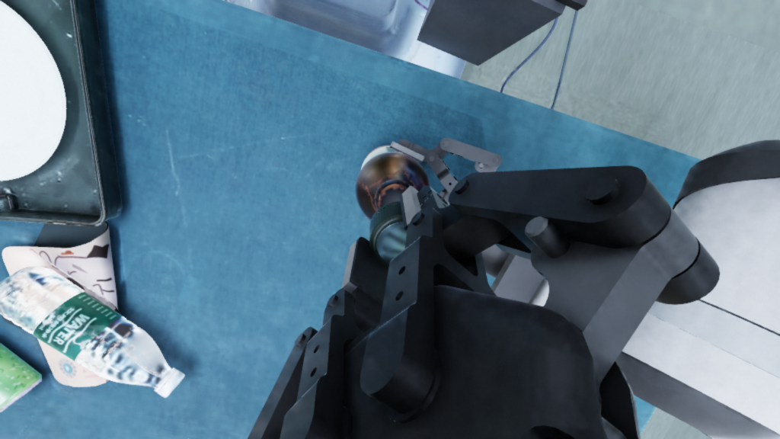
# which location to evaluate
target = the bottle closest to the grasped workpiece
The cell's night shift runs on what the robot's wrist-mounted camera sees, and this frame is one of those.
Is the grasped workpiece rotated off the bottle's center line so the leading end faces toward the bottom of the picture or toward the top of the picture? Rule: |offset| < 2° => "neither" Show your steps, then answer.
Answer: Leading end at (398, 226)
10 mm back along its center line: (400, 237)
If it were straight, that would be at (399, 232)
The difference has a component of 4.9 px toward the bottom of the picture
At about 2.04 px/mm, that's 4.9 / 2.04 = 2.4 mm
Its rear end leans asin(2.4 / 10) = 14° that way, so its leading end points toward the top of the picture
Final answer: up

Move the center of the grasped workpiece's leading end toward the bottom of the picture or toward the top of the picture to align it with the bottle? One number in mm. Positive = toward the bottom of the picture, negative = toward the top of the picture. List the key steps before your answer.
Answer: Leading end at (398, 226), bottle at (396, 204)
Gap along the axis ≈ 79.9 mm
Pushed straight on, it lands at (391, 195)
Its miss has a component of 8.4 px toward the top of the picture
Scale that way ≈ 1.35 px/mm
Offset = 8.4 / 1.35 = 6.2 mm
Final answer: 6.2

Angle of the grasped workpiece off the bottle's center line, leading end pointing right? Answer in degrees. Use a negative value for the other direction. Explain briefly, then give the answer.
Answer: Leading end at (398, 226)
10 mm back along its center line: (400, 237)
If it were straight, that would be at (399, 232)
The difference has a component of 1.0 px right
At about 2.14 px/mm, that's 1.0 / 2.14 = 0.5 mm
Its rear end leans asin(0.5 / 10) = 3° that way, so its leading end points left
Final answer: -3

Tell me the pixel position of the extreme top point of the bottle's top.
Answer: (396, 186)

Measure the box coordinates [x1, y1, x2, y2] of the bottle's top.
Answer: [379, 187, 413, 220]

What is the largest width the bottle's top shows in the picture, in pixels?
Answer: 35 px

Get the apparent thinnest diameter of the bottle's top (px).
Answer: 33 px

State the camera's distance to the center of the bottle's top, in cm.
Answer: 24.5 cm

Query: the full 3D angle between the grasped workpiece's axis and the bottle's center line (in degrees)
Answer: 14°

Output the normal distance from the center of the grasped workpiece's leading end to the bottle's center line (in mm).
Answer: 7.3 mm
